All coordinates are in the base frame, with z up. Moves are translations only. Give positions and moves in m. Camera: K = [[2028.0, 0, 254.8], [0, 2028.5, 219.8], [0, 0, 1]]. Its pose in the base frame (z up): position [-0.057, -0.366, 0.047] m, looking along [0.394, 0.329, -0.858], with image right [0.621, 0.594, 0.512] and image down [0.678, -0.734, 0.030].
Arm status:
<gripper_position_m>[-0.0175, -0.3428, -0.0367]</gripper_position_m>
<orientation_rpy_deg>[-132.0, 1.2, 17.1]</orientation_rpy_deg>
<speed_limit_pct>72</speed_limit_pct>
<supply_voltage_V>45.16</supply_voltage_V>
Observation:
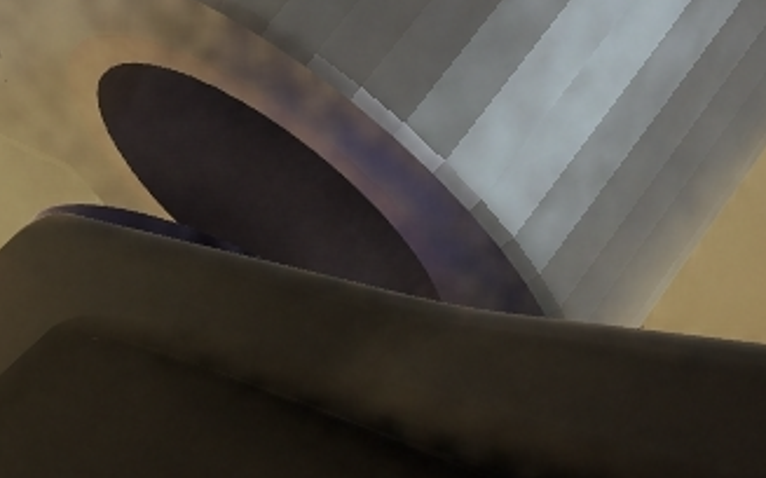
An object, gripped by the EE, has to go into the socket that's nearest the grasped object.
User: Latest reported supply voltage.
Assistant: 45.16 V

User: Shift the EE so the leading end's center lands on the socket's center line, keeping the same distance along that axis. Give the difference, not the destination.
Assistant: [-0.0012, 0.0000, 0.0025]
